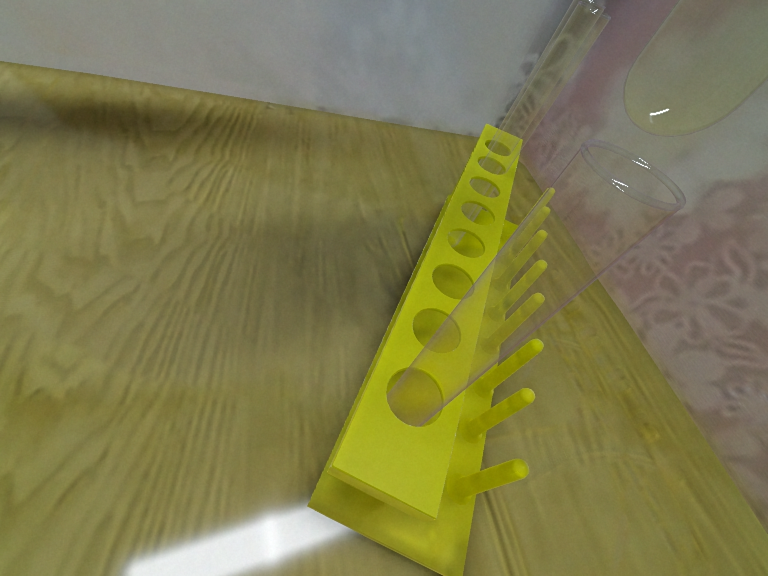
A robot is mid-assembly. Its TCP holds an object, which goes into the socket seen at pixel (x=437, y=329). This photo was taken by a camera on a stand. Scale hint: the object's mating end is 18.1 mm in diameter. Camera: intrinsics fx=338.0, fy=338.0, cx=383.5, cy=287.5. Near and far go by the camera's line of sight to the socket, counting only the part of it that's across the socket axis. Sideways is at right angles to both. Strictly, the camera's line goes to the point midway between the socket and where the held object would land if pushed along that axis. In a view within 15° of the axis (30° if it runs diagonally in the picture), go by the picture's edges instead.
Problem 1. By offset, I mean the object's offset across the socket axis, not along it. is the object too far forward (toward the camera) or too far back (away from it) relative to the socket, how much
too far forward, 5.9 mm
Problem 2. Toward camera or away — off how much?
5.9 mm toward the camera.
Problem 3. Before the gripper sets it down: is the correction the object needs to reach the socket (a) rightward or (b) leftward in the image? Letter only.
b
